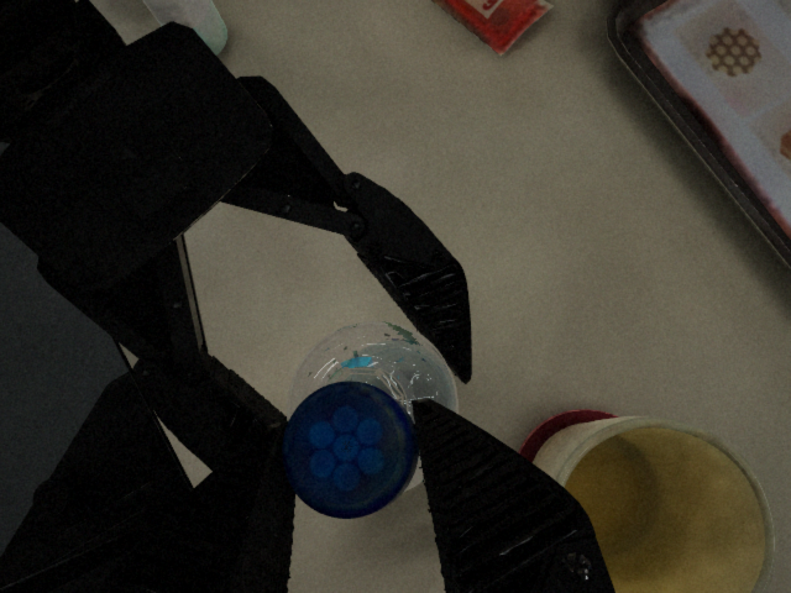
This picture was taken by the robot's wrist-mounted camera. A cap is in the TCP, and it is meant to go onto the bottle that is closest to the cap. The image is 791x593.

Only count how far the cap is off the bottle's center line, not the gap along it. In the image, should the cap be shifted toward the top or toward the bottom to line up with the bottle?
Toward the top
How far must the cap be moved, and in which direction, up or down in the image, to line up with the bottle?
8.9 mm up
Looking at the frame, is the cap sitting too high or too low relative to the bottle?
Too low
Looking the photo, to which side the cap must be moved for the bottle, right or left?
Left
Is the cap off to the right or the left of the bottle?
It's off to the right.
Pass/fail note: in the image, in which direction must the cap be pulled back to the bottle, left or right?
Left
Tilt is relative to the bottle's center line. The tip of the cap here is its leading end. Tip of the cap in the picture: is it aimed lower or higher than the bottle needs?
lower
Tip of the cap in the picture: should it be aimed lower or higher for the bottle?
higher
